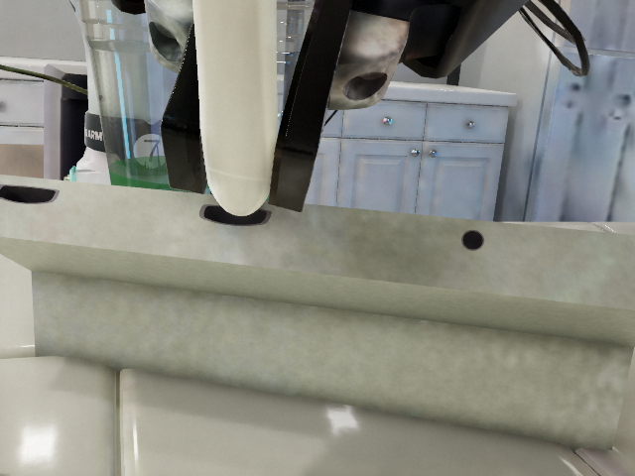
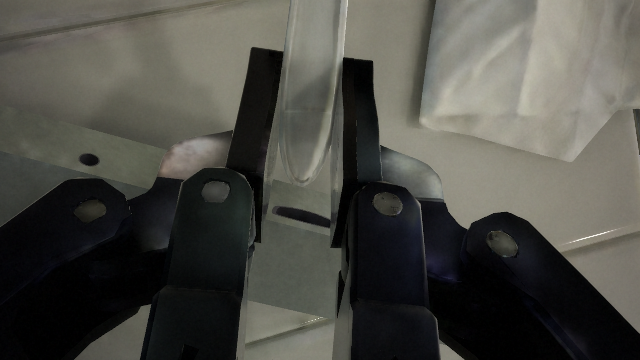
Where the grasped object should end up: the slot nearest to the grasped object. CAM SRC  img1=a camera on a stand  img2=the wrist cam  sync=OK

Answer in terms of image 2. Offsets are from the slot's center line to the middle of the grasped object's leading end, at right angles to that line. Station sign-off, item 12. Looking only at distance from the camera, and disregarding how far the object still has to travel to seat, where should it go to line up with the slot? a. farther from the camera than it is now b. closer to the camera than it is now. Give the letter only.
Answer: b
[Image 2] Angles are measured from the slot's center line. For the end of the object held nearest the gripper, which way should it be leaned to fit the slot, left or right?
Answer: right
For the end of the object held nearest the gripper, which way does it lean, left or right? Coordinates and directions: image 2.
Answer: left
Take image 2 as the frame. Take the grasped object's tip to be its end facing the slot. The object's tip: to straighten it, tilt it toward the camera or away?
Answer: Toward, by 5.3°.
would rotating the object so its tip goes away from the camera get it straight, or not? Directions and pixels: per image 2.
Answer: no
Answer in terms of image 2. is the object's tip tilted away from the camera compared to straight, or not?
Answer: yes
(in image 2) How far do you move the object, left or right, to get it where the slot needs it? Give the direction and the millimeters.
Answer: 4.2 mm right
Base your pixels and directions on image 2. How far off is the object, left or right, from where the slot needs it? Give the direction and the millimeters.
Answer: 4.2 mm left
